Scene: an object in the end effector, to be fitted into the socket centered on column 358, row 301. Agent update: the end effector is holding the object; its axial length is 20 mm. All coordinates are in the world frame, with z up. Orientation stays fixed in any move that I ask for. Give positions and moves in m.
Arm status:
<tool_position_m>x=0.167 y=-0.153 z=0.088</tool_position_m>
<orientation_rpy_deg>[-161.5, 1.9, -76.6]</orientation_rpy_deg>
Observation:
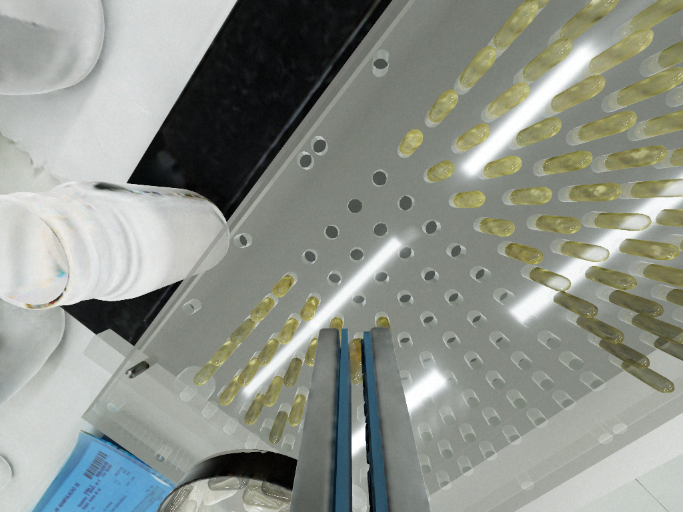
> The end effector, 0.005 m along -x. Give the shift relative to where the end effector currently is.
x=-0.005 y=0.000 z=0.000
